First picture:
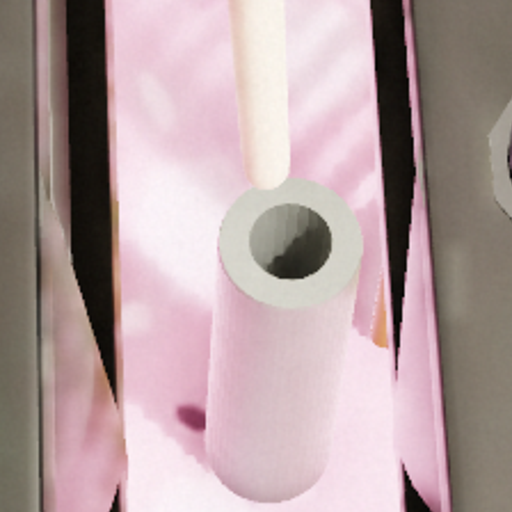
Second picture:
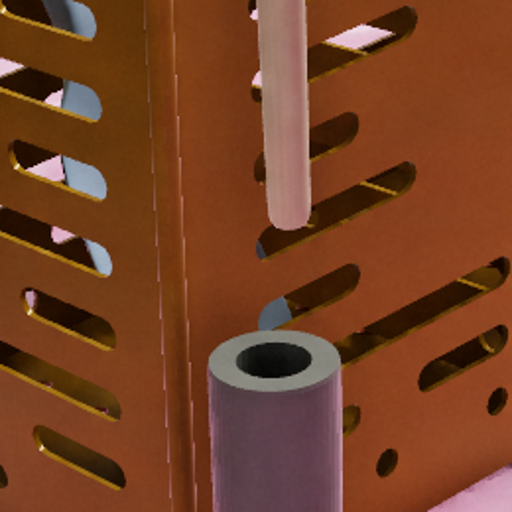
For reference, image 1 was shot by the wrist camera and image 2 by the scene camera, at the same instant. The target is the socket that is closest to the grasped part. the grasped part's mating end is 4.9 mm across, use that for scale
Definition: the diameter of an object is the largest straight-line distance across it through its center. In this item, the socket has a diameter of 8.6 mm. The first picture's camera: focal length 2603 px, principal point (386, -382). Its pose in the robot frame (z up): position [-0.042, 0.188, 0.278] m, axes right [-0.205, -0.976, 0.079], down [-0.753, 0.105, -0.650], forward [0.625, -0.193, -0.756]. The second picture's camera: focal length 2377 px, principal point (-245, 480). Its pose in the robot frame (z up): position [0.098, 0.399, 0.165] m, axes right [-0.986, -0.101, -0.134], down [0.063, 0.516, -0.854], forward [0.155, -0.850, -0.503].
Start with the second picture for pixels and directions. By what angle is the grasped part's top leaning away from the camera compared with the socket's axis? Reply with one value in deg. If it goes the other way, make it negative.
-4.3
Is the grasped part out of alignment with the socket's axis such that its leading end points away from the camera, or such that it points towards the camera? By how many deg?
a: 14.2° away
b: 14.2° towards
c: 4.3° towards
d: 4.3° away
d
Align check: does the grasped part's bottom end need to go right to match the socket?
No
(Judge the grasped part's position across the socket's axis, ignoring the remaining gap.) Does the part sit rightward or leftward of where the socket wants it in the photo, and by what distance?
Rightward, 2.2 mm
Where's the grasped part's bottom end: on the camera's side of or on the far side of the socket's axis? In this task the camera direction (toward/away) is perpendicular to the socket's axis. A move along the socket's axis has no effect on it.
Camera's side
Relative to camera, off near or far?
Near
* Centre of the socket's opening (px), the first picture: (290, 241)
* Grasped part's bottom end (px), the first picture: (266, 173)
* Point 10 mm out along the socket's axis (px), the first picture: (295, 195)
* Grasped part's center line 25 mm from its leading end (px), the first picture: (257, 37)
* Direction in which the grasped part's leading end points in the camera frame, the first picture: [0.00, 0.65, 0.76]
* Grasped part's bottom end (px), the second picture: (289, 223)
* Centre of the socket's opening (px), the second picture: (273, 360)
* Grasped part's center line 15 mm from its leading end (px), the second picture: (284, 100)
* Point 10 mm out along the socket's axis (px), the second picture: (271, 282)
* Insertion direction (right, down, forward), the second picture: [0.13, 0.85, 0.50]
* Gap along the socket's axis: 18.9 mm
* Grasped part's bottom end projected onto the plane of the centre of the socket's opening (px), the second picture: (293, 374)
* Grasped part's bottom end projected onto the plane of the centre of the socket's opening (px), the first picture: (258, 263)
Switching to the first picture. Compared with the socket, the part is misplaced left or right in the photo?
Left
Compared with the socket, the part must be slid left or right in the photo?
Right
